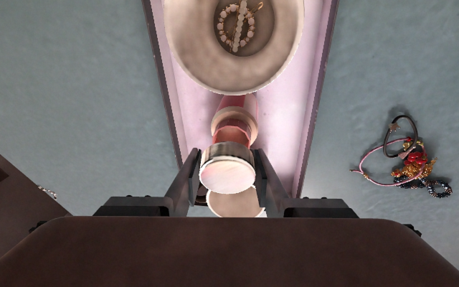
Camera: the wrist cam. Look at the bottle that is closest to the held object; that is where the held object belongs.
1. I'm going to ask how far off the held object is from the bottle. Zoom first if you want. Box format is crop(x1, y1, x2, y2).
crop(170, 100, 270, 200)
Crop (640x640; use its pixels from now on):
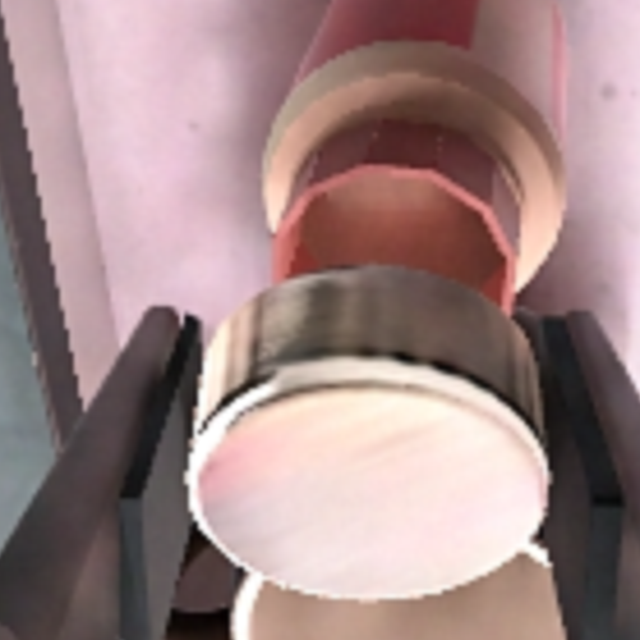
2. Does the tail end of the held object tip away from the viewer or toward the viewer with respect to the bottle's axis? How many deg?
away, 10.8 degrees
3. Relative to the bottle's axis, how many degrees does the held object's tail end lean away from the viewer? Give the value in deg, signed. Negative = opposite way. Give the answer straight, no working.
10.8
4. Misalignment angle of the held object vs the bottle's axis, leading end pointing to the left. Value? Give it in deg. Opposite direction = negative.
8.7
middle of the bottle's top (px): (392, 275)
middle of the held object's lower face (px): (370, 380)
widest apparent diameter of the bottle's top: 246 px
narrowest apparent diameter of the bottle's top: 207 px
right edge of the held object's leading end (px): (532, 398)
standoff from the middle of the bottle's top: 26.0 mm
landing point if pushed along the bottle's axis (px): (394, 273)
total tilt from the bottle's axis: 13.9 degrees
